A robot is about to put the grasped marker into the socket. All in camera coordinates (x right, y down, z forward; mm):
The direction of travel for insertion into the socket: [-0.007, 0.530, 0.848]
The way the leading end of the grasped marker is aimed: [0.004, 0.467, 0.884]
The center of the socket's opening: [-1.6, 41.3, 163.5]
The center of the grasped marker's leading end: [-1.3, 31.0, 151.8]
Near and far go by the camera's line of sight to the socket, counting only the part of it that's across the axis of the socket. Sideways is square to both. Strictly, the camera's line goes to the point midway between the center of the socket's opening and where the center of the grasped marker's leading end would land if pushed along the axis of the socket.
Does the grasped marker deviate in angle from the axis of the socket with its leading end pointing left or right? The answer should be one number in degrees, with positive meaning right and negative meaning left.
+1

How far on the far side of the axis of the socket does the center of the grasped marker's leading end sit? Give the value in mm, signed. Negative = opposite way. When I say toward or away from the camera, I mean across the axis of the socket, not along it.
+3

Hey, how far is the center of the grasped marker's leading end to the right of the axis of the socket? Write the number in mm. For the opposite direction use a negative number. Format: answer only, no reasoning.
0

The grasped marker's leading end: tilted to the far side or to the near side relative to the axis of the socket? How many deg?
4° to the far side
